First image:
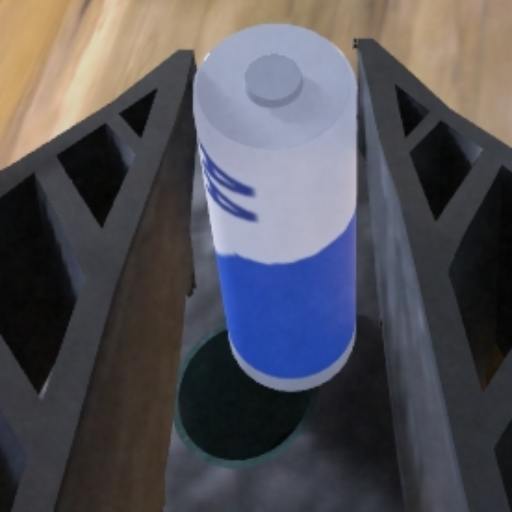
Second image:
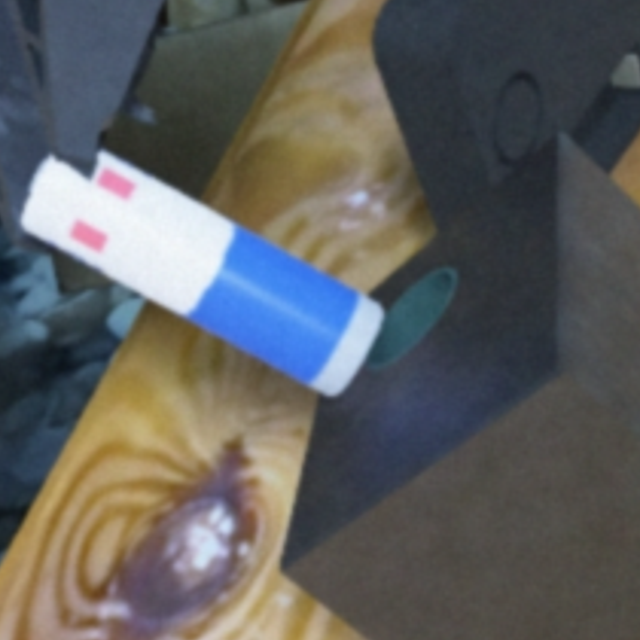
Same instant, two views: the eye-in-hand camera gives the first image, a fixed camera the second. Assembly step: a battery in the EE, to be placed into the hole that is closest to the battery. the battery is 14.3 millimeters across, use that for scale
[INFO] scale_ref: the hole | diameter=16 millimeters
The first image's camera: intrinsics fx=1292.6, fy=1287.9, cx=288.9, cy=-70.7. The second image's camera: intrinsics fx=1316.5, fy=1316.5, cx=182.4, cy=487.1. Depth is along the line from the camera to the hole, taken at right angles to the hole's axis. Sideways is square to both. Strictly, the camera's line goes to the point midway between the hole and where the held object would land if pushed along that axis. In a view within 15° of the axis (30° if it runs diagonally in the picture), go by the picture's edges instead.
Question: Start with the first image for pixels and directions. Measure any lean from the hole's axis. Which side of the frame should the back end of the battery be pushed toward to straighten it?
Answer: Left

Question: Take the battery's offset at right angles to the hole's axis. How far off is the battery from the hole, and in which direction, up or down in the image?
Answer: 4.9 mm up

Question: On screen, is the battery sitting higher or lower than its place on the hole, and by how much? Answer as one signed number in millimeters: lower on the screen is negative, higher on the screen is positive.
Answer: +4.9 mm

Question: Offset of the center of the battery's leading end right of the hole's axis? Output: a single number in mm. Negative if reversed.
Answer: 6.3

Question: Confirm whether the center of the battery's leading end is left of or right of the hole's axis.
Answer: right

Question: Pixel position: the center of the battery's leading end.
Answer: (292, 333)

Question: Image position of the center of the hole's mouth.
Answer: (244, 389)

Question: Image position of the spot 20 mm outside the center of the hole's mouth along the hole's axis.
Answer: (185, 310)

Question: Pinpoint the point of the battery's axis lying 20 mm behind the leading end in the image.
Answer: (286, 247)

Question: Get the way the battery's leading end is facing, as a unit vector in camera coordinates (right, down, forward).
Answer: [0.04, 0.67, 0.74]

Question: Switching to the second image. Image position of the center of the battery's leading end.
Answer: (359, 353)

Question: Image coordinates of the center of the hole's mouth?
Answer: (409, 318)

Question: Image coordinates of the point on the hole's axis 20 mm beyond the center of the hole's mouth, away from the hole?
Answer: (302, 225)

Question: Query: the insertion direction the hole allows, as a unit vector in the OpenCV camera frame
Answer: [0.76, 0.58, 0.28]

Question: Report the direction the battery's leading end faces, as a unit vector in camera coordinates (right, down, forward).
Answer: [0.88, 0.47, 0.09]

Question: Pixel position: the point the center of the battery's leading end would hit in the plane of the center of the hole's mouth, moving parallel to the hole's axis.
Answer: (371, 363)

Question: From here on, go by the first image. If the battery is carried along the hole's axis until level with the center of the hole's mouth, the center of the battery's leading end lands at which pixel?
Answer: (297, 341)
